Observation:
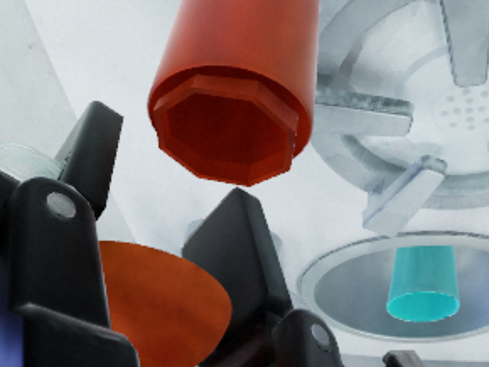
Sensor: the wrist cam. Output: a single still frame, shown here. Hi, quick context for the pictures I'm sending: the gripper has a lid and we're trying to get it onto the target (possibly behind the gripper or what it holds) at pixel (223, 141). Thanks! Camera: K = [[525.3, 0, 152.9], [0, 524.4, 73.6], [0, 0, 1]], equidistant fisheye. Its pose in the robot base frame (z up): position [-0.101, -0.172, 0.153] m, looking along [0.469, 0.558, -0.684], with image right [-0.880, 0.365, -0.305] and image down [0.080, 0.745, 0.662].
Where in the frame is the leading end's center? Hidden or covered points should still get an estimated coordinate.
(132,299)

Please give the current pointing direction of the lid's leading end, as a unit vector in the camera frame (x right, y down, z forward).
[0.18, -0.53, 0.83]

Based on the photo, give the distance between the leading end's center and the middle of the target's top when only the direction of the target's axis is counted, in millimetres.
32.9 mm

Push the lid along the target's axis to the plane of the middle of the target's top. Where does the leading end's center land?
(183,159)

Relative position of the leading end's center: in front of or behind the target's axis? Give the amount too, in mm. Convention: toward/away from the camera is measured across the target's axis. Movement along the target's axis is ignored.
behind, 9.8 mm

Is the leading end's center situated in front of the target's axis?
no

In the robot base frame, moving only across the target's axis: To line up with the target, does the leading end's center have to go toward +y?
no

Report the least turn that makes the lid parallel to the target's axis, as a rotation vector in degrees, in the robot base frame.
[-8, 11, 0]

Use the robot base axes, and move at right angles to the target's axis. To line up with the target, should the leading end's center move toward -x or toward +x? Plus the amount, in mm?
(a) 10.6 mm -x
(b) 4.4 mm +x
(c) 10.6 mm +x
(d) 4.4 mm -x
a

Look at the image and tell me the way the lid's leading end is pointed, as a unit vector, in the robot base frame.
[0.18, 0.13, -0.97]

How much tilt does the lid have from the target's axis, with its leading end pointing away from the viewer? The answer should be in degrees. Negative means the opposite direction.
+12

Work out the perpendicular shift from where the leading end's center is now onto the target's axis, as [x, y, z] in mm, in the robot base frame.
[-10.6, -5.3, 0.0]

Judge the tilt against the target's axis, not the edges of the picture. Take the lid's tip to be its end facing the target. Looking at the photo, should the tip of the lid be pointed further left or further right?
It should be pointed further right.

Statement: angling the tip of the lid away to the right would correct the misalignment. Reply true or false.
true

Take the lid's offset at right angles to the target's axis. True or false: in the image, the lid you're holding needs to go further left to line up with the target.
False

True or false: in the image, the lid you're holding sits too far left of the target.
True
